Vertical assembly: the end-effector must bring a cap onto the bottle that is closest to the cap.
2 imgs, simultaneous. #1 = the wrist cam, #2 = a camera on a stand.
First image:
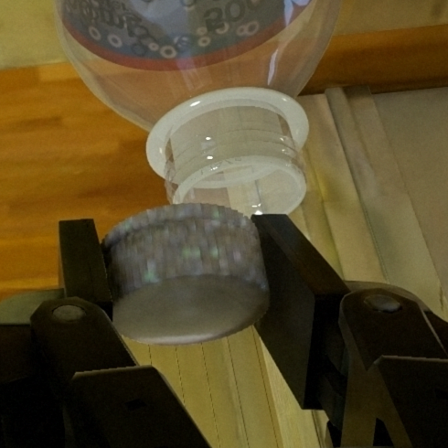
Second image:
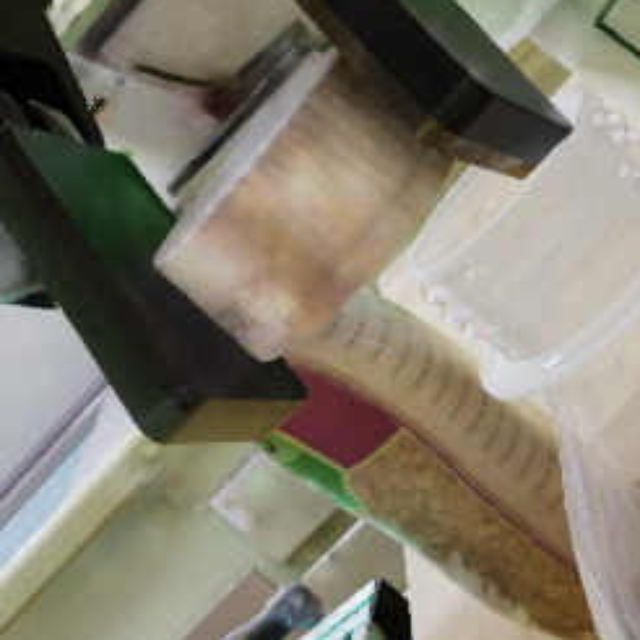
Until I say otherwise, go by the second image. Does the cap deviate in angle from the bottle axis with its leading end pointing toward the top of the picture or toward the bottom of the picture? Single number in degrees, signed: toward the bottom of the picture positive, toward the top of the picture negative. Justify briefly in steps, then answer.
Leading end at (359, 244)
10 mm back along its center line: (283, 179)
If it were straight, that would be at (283, 179)
The difference has a component of 0.0 px toward the top of the picture
At about 10.17 px/mm, that's 0.0 / 10.17 = 0.0 mm
Its back end leans asin(0.0 / 10) = 0° that way
So: 0
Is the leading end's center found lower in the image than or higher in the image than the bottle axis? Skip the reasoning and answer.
Lower
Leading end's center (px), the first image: (177, 244)
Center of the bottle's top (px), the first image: (239, 200)
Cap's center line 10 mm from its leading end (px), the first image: (184, 291)
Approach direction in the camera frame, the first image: [-0.04, -0.82, 0.57]
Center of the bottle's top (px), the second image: (490, 182)
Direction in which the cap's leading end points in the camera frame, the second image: [0.76, 0.64, 0.07]
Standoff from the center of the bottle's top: 6.2 mm
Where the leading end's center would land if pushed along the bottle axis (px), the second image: (406, 284)
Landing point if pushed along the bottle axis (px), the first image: (172, 217)
